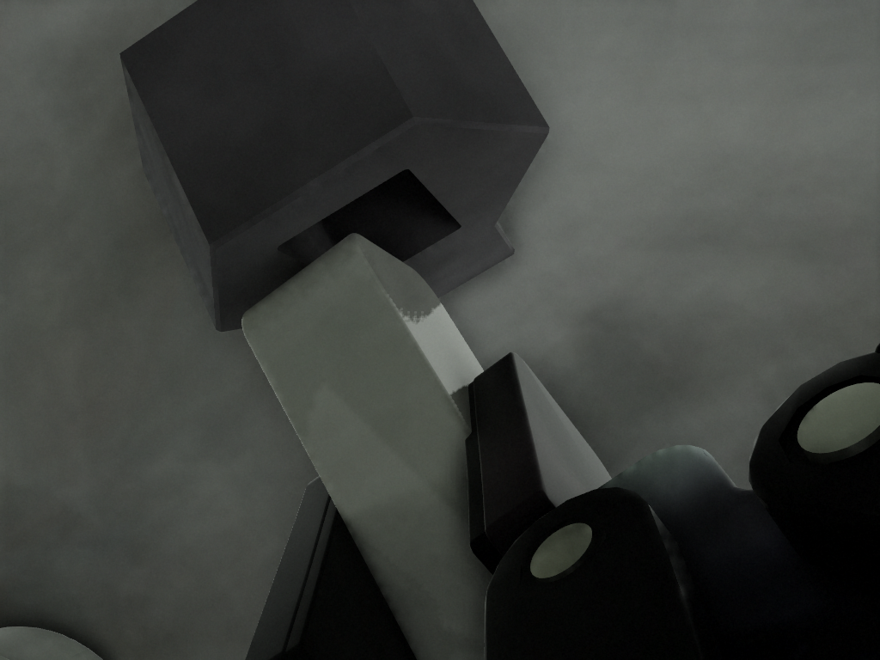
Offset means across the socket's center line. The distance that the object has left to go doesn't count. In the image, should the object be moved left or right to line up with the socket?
Right
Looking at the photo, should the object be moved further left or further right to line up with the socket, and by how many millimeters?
Further right, 7.6 mm
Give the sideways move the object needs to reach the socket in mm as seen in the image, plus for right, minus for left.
+7.6 mm
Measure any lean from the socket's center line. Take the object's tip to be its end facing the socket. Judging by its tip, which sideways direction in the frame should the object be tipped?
Right
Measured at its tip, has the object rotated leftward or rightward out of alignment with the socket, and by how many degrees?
Leftward, 3°
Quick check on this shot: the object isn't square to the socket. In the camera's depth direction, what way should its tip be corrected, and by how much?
Toward the camera, 6°
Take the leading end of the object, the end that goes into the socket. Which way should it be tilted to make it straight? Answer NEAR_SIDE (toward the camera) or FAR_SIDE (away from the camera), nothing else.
NEAR_SIDE
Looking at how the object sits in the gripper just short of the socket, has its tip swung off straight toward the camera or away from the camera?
Its tip has swung 6° away from the camera.
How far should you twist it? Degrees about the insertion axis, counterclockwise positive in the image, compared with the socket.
-3
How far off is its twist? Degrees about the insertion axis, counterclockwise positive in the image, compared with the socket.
+3
